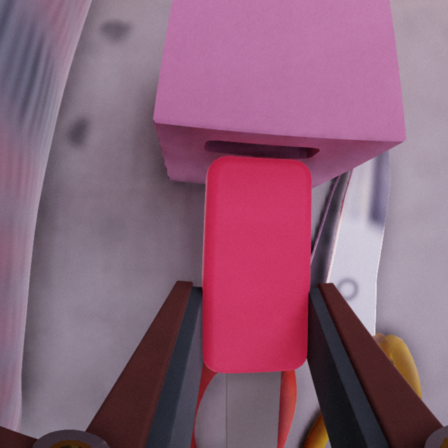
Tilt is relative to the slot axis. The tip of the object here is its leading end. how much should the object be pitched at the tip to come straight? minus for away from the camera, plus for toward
-6°
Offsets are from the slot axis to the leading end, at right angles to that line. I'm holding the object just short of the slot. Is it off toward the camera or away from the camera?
It's off away from the camera.
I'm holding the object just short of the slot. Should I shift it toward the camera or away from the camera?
I should shift it toward the camera.
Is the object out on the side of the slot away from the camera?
Yes
